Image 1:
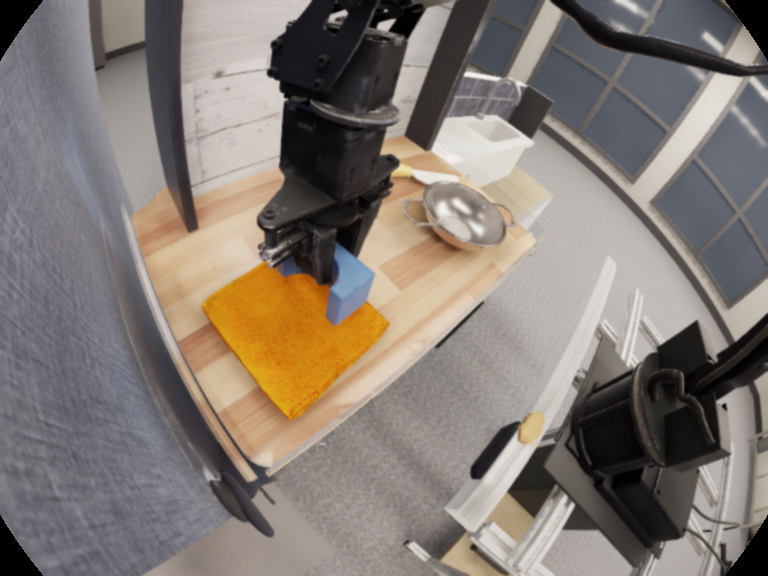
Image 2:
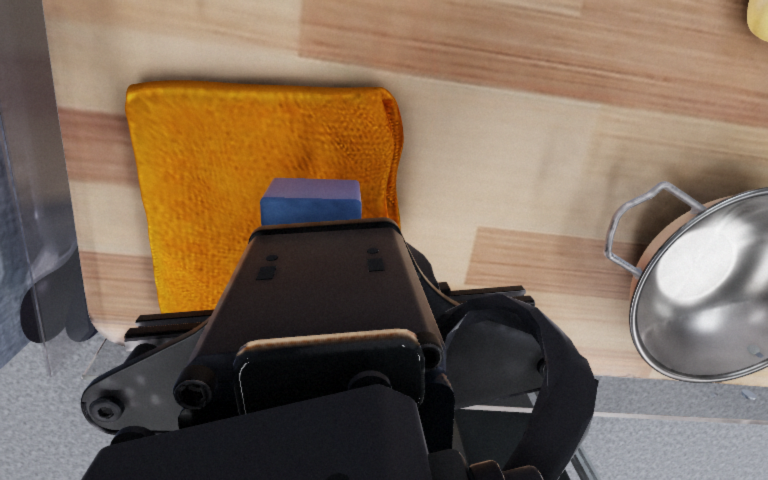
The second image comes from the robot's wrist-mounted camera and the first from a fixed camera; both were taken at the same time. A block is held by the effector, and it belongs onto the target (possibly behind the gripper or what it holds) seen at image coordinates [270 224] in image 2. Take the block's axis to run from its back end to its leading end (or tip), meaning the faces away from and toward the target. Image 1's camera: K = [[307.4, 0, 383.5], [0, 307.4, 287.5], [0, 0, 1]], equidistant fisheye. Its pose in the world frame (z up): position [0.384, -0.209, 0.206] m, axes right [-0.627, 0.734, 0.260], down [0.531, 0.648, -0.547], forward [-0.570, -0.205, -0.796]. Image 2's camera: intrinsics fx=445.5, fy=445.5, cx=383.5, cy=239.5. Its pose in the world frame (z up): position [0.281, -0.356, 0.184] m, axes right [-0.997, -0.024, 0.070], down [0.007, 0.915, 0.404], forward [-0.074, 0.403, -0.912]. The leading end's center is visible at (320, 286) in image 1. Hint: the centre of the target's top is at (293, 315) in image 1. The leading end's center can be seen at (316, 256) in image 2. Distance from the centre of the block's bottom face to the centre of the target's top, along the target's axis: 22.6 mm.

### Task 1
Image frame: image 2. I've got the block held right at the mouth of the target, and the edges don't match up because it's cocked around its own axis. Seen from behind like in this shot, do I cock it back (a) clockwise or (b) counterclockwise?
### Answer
b
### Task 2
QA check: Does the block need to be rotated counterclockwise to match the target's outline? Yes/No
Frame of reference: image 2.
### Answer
Yes
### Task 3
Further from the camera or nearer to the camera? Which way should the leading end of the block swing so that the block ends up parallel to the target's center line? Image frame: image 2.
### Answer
nearer
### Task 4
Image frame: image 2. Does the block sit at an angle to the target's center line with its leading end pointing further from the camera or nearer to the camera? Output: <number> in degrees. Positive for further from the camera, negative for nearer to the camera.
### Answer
5
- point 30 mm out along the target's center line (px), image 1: (294, 292)
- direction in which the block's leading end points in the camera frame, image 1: [-0.22, 0.61, 0.76]
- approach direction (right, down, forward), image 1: [-0.26, 0.55, 0.80]
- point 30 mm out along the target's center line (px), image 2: (256, 256)
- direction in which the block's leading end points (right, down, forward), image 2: [-0.10, -0.33, 0.94]
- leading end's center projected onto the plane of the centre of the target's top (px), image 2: (320, 233)
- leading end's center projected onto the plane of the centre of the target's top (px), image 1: (317, 303)
